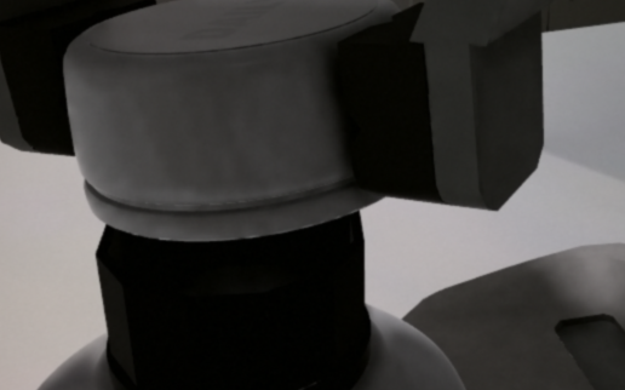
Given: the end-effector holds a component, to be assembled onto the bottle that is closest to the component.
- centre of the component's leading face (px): [261, 169]
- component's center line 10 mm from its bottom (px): [248, 90]
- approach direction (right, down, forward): [-0.03, 0.90, 0.44]
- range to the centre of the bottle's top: 12.4 cm
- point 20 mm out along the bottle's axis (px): [223, 86]
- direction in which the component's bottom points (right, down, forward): [0.08, 0.92, 0.39]
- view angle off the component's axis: 70°
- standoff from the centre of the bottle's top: 11 mm
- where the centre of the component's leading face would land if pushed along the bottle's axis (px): [266, 249]
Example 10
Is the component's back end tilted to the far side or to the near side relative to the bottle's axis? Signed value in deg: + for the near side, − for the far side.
-5
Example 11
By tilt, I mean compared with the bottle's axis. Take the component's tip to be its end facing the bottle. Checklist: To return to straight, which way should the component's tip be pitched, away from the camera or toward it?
The tip should be pitched 5° away from the camera.
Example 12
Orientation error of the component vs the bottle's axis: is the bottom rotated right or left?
right
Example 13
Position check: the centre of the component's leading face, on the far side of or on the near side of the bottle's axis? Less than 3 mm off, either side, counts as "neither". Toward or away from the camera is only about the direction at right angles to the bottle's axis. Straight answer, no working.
near side
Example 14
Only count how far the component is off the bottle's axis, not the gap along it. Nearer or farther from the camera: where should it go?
farther
